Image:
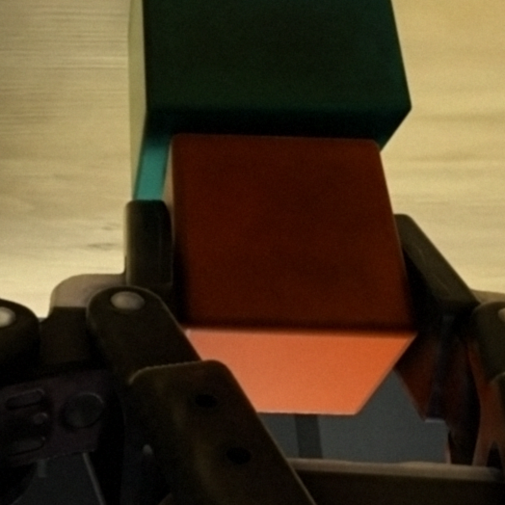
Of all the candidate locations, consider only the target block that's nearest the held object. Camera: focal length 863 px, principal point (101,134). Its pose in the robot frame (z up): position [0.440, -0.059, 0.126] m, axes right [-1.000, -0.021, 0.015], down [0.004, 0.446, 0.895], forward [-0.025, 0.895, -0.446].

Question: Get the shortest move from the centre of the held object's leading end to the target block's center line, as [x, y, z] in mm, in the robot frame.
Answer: [-0.7, 2.7, 0.0]

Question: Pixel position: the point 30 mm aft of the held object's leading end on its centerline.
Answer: (272,325)

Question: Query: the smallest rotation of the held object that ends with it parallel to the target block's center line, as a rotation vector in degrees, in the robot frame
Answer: [-10, -2, 0]

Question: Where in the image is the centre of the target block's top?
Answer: (256,166)

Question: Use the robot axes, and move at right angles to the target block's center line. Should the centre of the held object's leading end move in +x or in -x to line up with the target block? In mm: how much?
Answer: -x, 1 mm

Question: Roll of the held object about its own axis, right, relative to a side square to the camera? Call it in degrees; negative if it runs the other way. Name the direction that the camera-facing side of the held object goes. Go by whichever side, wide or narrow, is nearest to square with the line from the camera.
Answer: 13

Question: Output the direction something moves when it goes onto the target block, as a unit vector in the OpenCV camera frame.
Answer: [-0.01, -0.89, 0.45]

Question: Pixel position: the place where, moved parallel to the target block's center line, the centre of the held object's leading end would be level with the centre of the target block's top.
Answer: (255,161)

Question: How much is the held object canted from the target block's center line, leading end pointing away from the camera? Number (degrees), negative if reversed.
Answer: 11

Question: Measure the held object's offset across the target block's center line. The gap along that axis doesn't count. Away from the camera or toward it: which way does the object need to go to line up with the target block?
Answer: away

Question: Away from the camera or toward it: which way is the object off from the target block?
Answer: toward

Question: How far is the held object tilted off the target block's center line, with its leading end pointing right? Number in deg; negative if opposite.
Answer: 0

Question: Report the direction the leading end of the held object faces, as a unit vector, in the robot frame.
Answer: [-0.04, 0.18, -0.98]

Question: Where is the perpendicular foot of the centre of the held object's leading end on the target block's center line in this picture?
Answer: (259,194)

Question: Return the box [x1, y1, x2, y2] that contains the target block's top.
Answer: [131, 109, 416, 211]
